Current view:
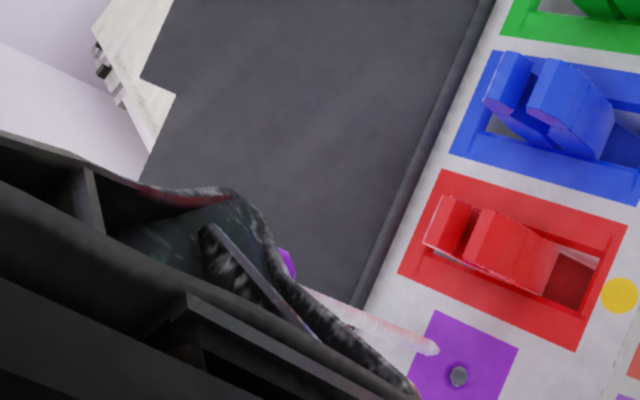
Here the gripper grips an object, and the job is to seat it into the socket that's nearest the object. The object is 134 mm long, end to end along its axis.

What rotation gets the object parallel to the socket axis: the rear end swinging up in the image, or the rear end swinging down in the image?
Down
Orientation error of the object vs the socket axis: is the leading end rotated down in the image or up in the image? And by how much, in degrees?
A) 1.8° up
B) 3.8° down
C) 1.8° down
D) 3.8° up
B
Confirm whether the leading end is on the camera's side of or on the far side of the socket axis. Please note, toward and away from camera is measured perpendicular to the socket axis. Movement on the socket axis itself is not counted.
Camera's side
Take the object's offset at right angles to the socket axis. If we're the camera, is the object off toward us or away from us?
toward us
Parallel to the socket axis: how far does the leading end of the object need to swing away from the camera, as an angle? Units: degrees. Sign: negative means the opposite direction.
8.5
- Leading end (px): (436, 350)
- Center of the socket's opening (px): (454, 375)
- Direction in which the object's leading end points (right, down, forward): [0.70, 0.37, 0.61]
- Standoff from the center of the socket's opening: 17 mm
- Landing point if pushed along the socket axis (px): (462, 358)
